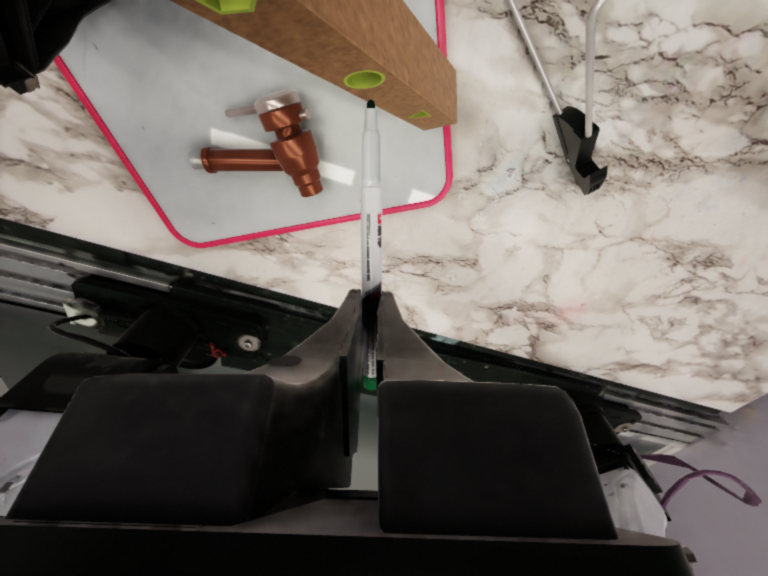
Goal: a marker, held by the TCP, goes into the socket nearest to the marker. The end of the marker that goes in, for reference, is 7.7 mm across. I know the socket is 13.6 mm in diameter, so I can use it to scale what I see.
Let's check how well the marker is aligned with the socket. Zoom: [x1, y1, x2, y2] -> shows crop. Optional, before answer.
[310, 50, 450, 190]
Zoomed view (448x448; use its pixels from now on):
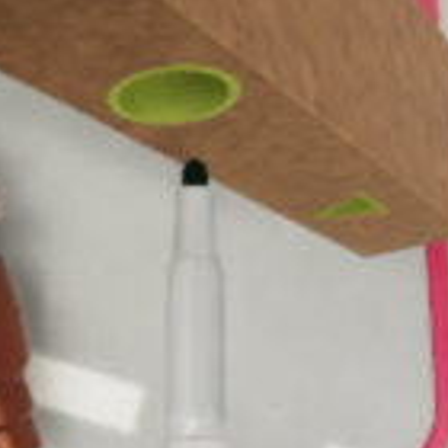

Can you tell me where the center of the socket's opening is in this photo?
(174, 96)

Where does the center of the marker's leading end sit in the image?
(194, 159)

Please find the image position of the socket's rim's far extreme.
(176, 119)

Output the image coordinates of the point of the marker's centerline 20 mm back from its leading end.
(195, 324)

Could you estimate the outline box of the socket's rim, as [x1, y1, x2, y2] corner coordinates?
[118, 70, 229, 119]

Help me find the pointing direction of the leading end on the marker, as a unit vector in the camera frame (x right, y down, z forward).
[0.01, -0.97, -0.24]

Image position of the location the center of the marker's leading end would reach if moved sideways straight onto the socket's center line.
(178, 138)

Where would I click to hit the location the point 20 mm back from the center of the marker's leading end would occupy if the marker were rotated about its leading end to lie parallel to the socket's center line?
(209, 324)

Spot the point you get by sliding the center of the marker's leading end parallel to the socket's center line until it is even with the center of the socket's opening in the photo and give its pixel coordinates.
(191, 120)

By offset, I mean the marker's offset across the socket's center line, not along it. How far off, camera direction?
7.4 mm too far from the camera.

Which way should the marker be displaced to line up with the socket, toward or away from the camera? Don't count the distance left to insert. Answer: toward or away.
toward

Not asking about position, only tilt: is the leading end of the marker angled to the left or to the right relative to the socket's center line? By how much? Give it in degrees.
5° right

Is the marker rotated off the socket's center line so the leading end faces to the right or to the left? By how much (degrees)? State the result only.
5° right
